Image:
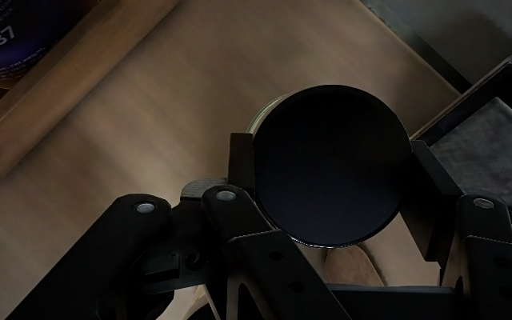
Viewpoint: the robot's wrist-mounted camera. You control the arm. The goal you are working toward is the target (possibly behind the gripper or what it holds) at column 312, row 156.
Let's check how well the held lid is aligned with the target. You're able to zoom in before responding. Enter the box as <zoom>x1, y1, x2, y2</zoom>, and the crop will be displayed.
<zoom>140, 0, 450, 310</zoom>
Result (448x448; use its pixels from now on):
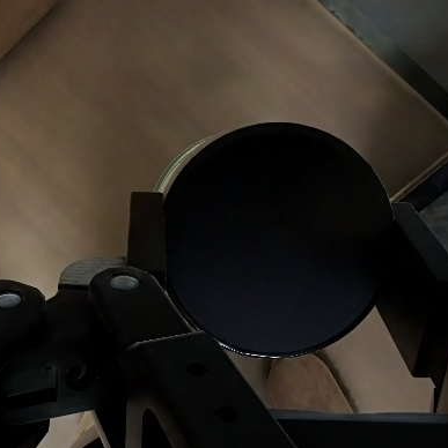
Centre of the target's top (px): [249, 226]
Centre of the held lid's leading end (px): [267, 235]
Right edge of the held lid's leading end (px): [380, 235]
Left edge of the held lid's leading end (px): [154, 235]
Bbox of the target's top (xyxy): [152, 130, 345, 323]
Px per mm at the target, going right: 4.3
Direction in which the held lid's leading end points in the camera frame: [-0.03, -0.14, 0.99]
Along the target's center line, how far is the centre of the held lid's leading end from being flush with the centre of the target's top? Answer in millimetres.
Hard to tell from nearly end-on: probably 0 to 13 mm. A look from the side would help.
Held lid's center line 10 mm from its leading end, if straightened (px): [275, 232]
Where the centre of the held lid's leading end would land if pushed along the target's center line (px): [263, 237]
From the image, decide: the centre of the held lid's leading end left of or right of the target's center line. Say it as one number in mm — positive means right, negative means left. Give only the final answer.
3.1
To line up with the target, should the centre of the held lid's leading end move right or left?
Left
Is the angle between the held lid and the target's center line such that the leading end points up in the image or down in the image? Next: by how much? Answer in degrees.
Up, 12°
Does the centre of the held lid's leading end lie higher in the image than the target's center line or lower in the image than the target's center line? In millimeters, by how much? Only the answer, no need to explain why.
Lower, 2.5 mm
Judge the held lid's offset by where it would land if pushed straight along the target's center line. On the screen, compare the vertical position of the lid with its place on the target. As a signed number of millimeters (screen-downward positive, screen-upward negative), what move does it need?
-2.5 mm
